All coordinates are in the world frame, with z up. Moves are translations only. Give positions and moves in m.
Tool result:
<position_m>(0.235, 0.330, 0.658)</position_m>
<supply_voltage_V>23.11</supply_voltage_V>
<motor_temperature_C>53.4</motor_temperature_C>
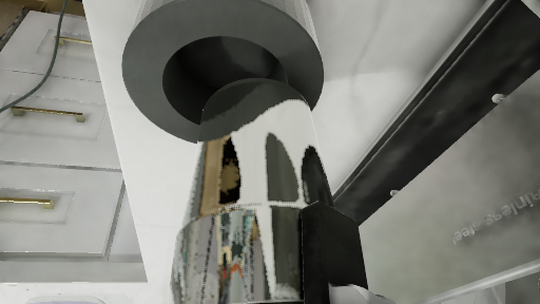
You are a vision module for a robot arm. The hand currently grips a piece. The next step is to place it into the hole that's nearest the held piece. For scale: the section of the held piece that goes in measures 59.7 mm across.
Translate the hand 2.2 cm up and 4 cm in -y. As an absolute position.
(0.235, 0.290, 0.680)

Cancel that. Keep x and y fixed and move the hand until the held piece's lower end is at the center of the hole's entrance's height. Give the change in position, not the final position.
(0.000, 0.000, -0.003)
